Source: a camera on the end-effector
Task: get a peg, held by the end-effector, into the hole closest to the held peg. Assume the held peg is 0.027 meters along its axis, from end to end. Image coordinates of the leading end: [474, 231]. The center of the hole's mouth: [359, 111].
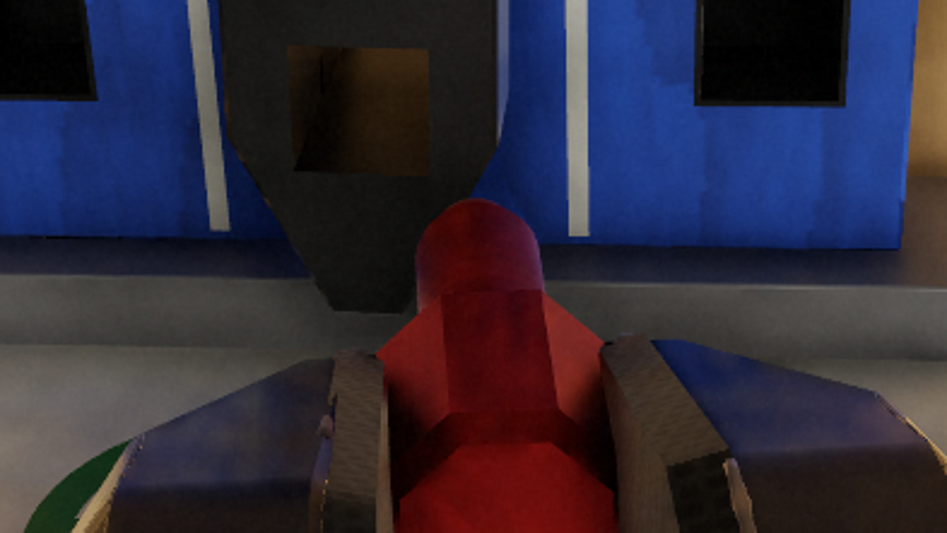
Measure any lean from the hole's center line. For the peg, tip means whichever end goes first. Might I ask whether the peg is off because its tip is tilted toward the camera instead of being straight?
No

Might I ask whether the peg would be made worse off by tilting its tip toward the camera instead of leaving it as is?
No

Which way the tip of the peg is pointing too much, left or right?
It points too much to the left.

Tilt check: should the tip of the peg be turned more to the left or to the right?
right

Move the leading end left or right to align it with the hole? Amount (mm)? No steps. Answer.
Left, 8 mm

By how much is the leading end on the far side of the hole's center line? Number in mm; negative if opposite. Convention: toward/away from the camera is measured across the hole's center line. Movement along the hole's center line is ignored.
2

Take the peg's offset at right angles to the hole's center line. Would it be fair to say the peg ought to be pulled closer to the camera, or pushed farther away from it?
pulled
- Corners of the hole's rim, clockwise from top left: [286, 44], [428, 49], [430, 177], [293, 171]
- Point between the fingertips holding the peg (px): [492, 391]
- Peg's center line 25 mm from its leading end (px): [503, 505]
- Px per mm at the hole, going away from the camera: 16.4
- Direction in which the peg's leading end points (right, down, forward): [-0.01, -0.50, 0.87]
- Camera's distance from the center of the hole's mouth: 12.5 cm
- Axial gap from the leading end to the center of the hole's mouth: 6 mm
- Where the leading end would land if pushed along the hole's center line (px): [484, 181]
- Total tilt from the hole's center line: 9°
